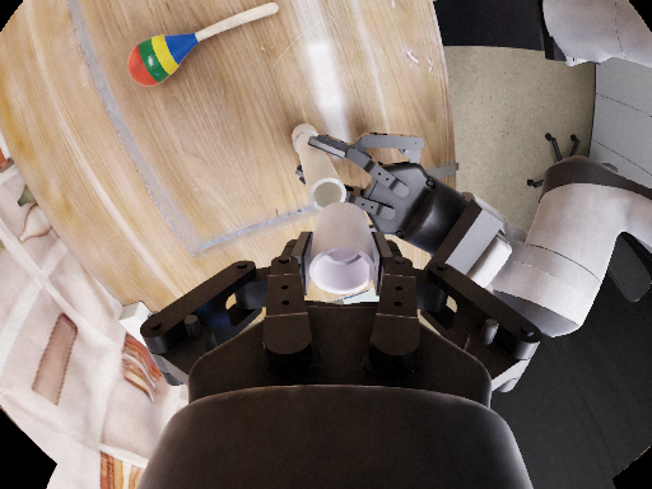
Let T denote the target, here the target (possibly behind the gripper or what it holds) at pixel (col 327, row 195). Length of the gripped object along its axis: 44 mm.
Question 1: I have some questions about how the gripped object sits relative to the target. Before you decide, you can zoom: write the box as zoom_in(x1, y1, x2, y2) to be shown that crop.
zoom_in(240, 160, 420, 340)
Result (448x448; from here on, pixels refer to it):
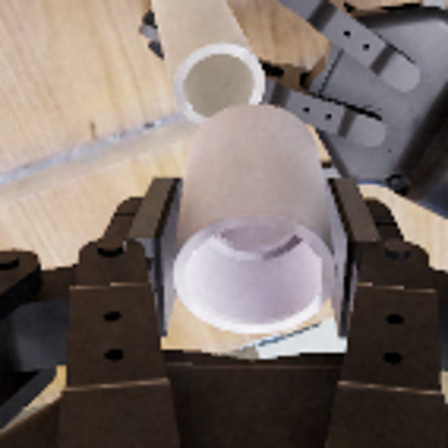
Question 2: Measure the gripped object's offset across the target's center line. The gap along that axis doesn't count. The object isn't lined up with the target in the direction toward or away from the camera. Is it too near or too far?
Too far
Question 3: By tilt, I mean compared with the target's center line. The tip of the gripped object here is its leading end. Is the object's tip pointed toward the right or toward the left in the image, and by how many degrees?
Toward the right, 11°
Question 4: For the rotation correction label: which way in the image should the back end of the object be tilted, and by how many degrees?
Right, 11°
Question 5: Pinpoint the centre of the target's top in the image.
(219,87)
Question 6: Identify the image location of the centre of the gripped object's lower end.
(253,160)
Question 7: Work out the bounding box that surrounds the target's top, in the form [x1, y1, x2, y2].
[173, 43, 264, 128]
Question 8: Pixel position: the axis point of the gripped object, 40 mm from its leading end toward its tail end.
(254,267)
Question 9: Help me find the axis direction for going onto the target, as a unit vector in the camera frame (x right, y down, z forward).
[-0.16, -0.59, 0.79]
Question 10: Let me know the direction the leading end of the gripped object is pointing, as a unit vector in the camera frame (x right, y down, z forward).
[0.04, -0.61, 0.79]
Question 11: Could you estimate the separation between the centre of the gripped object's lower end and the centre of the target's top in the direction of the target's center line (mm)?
29 mm
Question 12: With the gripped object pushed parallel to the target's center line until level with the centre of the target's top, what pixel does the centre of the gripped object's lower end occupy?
(232,107)
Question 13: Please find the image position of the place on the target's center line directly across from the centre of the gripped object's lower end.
(238,138)
